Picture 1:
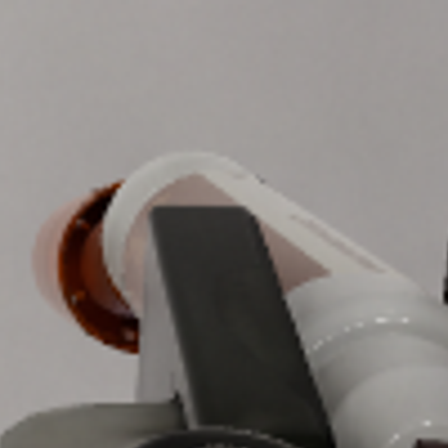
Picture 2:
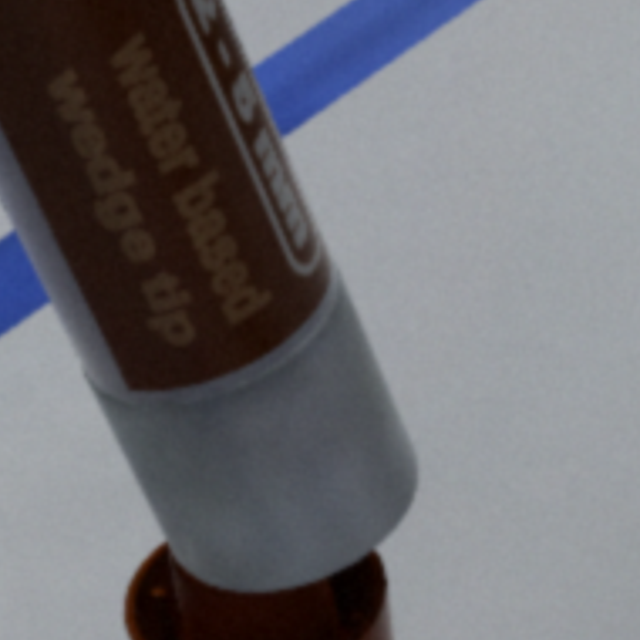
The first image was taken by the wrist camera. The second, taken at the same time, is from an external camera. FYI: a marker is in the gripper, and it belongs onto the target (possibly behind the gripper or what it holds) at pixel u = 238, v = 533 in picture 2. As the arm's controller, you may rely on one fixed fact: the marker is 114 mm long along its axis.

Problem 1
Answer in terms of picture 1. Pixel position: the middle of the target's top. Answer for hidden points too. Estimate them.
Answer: (156, 266)
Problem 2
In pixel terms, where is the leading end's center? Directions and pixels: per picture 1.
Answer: (189, 238)
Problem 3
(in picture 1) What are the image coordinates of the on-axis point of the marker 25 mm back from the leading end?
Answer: (227, 275)
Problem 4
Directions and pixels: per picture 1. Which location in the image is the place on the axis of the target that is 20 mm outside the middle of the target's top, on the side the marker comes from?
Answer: (207, 271)
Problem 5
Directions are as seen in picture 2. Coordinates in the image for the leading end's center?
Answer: (292, 500)
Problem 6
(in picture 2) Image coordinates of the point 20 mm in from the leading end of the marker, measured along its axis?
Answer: (186, 270)
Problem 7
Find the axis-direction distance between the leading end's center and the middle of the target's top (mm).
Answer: 2
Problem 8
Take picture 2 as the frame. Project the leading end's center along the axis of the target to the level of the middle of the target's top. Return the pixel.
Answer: (298, 525)
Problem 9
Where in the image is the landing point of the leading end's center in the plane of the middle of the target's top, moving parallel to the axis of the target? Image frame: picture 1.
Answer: (184, 238)
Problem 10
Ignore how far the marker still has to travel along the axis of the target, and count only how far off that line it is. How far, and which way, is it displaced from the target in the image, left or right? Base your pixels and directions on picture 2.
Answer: 4 mm right
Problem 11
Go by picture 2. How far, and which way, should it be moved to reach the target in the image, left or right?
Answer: 4 mm left
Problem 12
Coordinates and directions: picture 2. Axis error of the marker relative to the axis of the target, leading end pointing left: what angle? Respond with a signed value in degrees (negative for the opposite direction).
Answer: -9.4
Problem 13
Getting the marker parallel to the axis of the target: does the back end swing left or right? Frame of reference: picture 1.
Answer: right
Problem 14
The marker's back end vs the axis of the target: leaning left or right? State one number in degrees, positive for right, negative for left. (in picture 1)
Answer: -6.4
